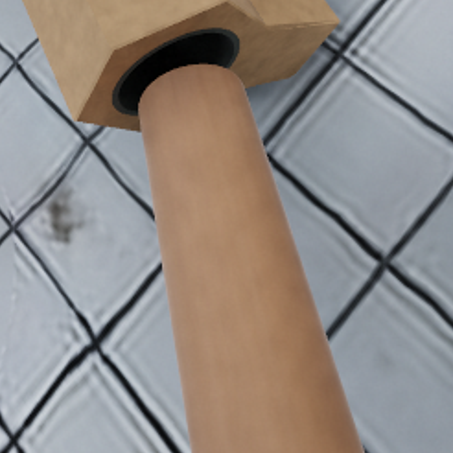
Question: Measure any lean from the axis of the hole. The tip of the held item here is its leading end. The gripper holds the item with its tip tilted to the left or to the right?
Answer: The tip is tilted to the right.

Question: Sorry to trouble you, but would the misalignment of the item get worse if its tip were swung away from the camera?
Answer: Yes

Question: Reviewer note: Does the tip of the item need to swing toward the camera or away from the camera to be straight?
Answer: The tip needs to swing 16.9° toward the camera.

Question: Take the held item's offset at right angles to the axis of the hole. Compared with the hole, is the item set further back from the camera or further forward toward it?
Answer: Further back

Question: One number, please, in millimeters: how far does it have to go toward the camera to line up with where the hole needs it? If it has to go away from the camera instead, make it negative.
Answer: +2 mm

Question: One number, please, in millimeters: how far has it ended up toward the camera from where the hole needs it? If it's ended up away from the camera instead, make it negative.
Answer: -2 mm
